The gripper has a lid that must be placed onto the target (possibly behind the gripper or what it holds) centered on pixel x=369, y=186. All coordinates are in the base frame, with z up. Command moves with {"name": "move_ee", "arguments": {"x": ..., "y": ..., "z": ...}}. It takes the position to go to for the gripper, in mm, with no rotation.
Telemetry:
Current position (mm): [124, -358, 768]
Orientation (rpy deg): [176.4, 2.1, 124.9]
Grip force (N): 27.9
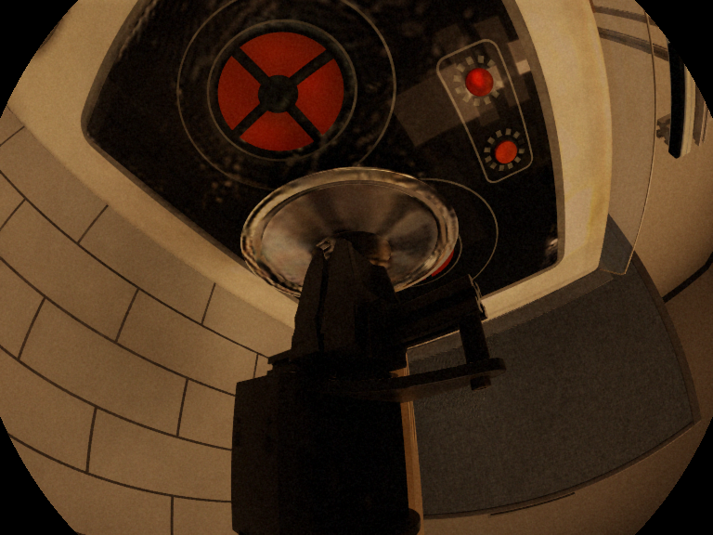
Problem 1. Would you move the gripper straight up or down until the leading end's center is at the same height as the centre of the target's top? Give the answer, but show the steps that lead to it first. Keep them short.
Now at [124, -358, 768]
Move by [0, 0, -20]
x: 124 + 0 = 124
y: -358 + 0 = -358
z: 768 - 20 = 748
So: {"name": "move_ee", "arguments": {"x": 124, "y": -358, "z": 748}}
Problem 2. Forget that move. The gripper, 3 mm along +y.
{"name": "move_ee", "arguments": {"x": 124, "y": -355, "z": 768}}
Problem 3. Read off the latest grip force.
27.9 N
